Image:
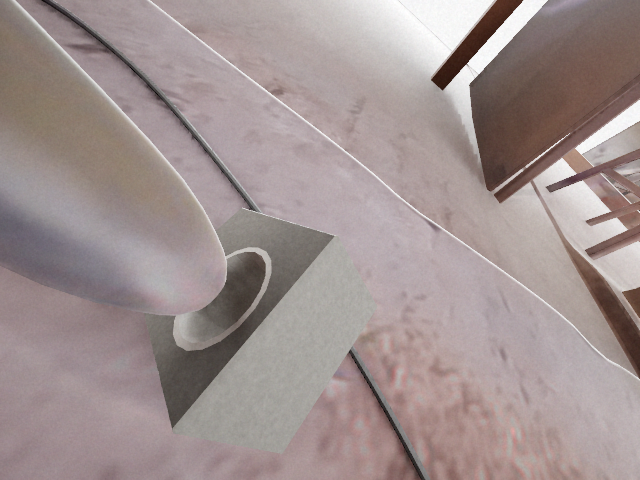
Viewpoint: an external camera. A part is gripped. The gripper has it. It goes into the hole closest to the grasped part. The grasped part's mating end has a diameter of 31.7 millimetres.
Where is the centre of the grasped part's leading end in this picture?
(208, 292)
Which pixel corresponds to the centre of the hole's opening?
(222, 290)
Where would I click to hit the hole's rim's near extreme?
(248, 309)
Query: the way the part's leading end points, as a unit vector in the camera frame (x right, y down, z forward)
[0.50, 0.70, 0.51]
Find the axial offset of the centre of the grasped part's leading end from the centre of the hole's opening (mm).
9 mm
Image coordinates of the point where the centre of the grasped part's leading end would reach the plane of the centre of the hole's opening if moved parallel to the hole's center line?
(229, 307)
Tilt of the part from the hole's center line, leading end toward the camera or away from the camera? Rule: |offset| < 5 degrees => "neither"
toward
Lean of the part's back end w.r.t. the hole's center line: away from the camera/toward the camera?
away
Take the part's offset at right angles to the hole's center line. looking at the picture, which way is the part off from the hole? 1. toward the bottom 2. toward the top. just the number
1
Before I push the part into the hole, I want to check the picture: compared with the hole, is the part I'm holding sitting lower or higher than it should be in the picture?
lower
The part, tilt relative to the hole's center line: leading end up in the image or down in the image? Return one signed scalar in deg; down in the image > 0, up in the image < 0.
+1
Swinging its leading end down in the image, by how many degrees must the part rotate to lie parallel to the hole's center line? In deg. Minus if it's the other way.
-1
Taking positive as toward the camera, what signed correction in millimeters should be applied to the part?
-9 mm
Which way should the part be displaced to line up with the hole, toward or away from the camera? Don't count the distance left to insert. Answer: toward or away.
away
